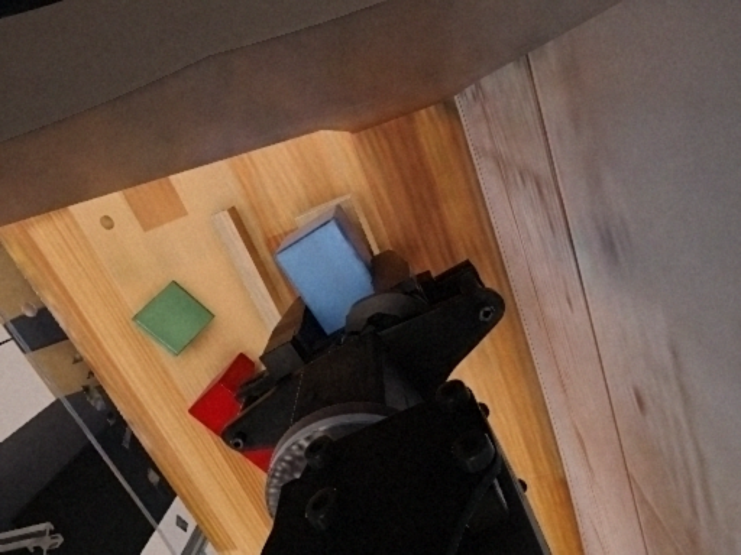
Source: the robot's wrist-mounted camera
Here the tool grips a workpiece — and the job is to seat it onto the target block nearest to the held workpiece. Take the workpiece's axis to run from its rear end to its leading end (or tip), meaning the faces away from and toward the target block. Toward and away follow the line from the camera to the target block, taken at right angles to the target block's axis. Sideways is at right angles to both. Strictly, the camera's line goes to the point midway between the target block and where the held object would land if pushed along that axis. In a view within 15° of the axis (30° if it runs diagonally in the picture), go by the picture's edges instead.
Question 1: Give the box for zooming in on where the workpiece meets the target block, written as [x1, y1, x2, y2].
[200, 130, 420, 350]
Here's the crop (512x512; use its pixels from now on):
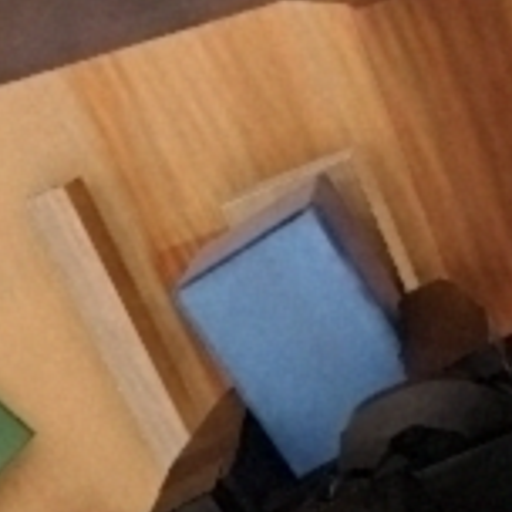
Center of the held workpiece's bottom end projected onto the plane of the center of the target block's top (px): (344, 329)
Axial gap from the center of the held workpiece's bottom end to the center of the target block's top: 3.2 mm
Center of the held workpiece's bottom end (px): (342, 335)
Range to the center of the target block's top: 19.6 cm
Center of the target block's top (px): (344, 316)
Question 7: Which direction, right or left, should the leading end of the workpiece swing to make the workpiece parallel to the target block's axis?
Right
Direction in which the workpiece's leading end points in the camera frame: [0.01, -0.30, 0.95]
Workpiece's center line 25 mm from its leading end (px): (332, 377)
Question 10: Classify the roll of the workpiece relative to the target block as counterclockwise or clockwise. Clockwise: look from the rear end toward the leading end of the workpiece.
Counterclockwise
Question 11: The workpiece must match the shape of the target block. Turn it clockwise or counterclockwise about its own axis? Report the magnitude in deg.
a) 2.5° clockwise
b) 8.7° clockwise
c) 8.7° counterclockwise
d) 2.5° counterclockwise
b
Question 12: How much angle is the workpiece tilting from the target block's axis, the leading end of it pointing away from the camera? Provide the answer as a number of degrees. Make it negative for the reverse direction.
4.5
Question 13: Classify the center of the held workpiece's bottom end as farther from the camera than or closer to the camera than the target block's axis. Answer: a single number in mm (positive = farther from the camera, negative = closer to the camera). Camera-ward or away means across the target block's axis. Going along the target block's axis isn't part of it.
2.6
